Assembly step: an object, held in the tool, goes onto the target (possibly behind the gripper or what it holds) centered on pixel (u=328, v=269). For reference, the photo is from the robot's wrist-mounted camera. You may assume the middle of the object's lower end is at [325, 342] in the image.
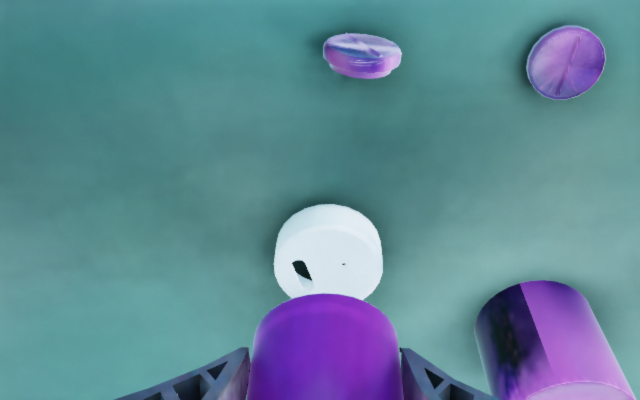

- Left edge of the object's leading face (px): [254, 342]
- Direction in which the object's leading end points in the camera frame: [0.01, -0.61, 0.79]
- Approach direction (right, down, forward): [0.02, -0.53, 0.85]
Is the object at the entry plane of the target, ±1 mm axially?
No
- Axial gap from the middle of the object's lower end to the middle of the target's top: 17.1 mm
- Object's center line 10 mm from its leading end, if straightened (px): [325, 383]
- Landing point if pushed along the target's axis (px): [326, 285]
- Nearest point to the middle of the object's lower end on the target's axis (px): [328, 326]
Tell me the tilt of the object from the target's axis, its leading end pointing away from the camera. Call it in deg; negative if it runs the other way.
-5
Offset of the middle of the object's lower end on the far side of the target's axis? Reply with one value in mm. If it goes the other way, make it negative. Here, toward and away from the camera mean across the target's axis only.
4.1
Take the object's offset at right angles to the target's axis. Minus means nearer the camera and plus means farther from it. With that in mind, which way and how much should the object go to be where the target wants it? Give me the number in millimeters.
-4.1 mm
